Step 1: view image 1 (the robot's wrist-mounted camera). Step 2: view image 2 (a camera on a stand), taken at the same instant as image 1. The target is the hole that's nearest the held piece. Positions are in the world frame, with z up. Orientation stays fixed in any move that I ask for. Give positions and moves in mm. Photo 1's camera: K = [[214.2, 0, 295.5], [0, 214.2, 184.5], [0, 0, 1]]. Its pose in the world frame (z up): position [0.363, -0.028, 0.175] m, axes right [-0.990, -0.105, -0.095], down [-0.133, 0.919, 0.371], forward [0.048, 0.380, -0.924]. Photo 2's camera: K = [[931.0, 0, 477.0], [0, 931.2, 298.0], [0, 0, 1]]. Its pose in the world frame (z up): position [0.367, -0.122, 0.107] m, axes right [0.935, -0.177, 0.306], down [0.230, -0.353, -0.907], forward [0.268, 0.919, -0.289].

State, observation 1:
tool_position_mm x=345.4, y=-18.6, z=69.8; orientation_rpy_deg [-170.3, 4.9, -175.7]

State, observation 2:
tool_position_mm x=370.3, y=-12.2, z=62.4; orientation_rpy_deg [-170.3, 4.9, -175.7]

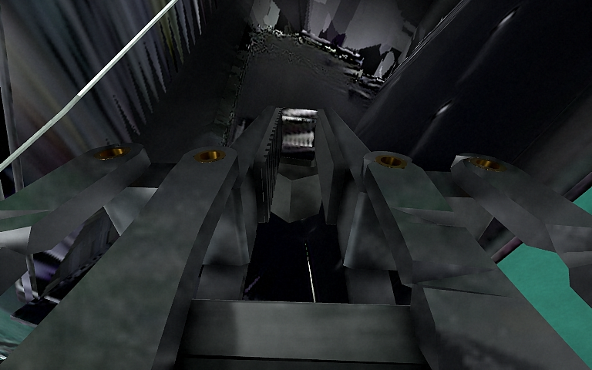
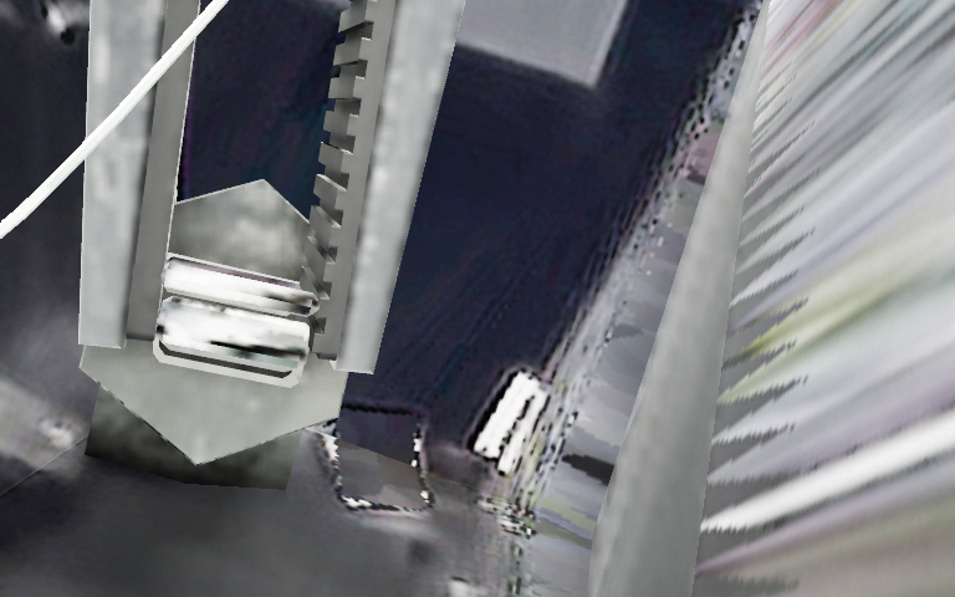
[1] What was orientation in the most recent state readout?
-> [-170.3, 4.9, -175.7]
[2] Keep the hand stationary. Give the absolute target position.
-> x=370.3, y=-12.2, z=62.4
